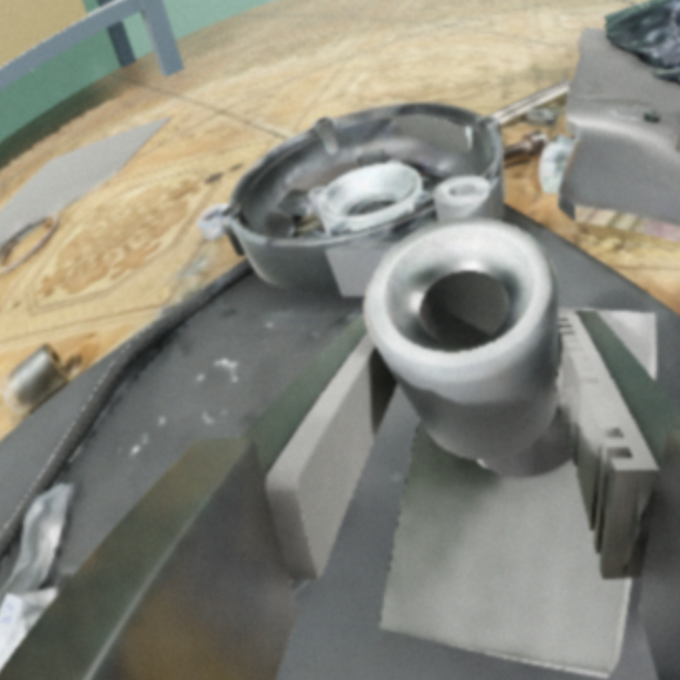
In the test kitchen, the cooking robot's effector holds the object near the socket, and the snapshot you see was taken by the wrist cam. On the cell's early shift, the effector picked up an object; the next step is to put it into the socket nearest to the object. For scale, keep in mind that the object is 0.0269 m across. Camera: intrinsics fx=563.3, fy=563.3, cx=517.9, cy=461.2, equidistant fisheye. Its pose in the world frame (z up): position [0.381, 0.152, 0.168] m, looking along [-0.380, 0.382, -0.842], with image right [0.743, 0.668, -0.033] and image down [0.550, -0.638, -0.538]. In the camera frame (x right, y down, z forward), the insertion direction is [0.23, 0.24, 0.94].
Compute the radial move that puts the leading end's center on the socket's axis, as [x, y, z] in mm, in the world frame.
[4.3, 3.1, 0.9]
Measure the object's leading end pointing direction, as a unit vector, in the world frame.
[-0.15, 0.21, -0.97]
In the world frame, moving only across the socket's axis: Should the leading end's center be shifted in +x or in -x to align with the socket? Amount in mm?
+x, 4.3 mm
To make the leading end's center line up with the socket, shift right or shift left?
right
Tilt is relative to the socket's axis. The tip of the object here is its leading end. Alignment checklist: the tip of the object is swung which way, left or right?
left
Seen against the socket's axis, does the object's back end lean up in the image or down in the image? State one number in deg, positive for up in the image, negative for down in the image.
3
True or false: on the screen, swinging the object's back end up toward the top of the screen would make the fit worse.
True
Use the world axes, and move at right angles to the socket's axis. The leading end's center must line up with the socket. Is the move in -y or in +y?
+y
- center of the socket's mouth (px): (525, 406)
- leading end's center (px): (487, 392)
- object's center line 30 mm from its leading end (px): (463, 304)
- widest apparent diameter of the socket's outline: 144 px
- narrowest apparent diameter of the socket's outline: 131 px
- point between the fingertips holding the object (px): (477, 346)
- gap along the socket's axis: 9.0 mm
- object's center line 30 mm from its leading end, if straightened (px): (428, 317)
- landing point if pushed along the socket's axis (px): (499, 408)
